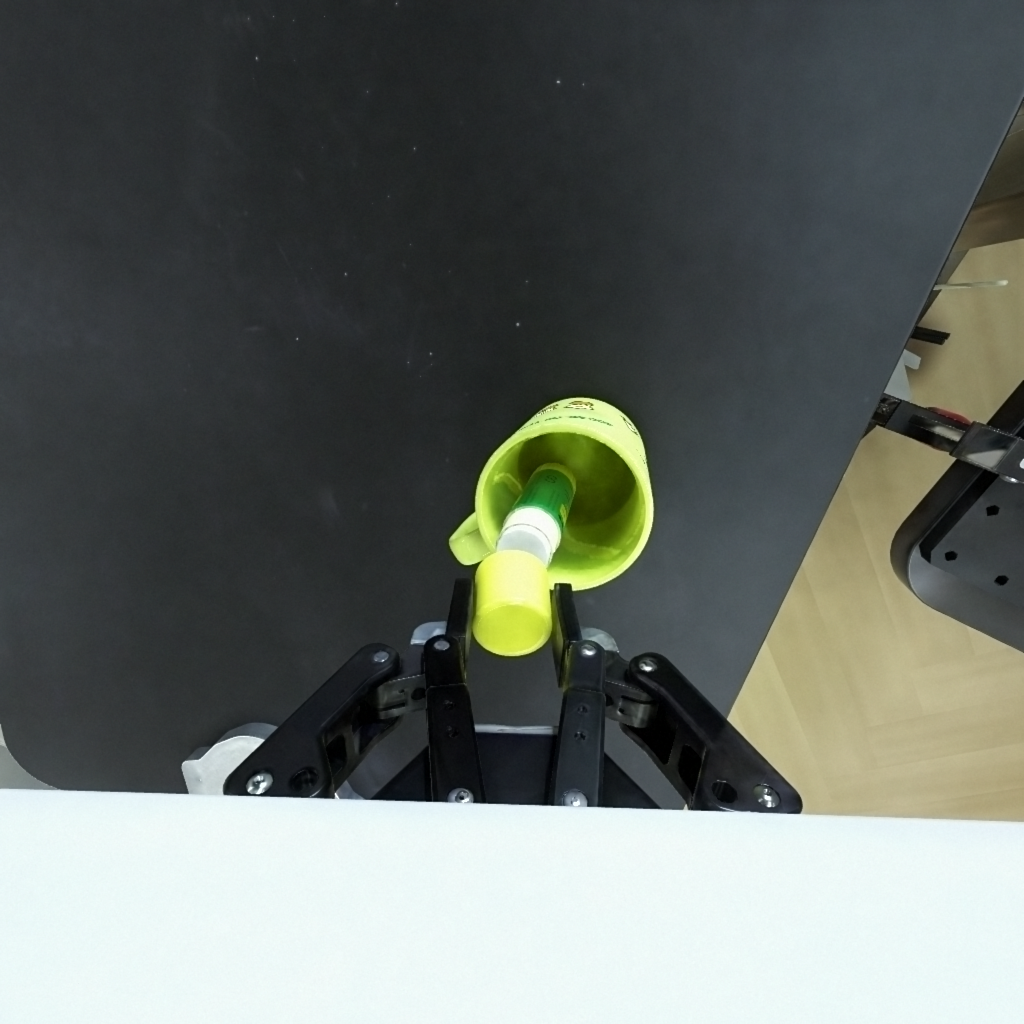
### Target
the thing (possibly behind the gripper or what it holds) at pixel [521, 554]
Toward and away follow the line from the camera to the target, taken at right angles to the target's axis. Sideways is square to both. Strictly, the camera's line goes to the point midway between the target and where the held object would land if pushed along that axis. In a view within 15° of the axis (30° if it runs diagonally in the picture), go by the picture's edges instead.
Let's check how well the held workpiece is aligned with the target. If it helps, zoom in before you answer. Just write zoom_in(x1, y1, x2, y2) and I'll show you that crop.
zoom_in(420, 480, 600, 660)
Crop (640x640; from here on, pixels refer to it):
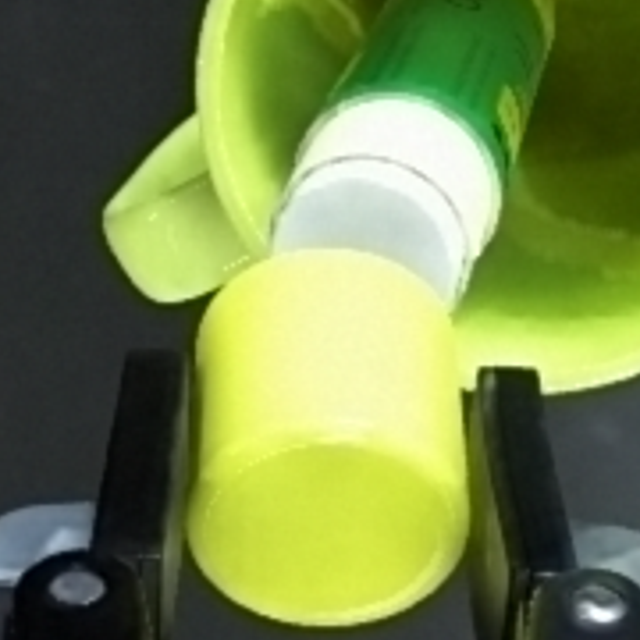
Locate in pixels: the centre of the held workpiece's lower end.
(326, 350)
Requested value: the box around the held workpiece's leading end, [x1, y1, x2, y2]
[196, 247, 455, 446]
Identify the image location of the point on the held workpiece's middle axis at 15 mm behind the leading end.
(326, 438)
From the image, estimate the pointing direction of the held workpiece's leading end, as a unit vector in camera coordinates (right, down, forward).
[-0.01, -0.55, 0.84]
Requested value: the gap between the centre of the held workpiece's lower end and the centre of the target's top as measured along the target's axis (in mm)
20.1
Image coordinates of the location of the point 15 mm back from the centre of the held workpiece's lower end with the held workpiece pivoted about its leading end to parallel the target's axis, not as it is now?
(298, 412)
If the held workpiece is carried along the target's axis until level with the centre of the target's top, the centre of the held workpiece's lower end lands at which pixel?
(358, 278)
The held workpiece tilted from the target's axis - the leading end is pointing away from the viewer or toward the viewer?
toward
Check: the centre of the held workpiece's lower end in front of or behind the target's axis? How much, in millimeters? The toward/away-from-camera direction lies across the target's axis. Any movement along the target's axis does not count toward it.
1.8 mm behind
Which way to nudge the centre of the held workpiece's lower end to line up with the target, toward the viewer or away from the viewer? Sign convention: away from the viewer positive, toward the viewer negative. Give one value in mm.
-1.8
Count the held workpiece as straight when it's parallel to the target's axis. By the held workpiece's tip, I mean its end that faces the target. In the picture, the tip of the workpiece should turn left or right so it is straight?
right
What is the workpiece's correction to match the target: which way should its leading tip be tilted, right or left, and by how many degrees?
Right, 15.9 degrees
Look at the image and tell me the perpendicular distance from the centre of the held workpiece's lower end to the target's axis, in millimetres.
1.8
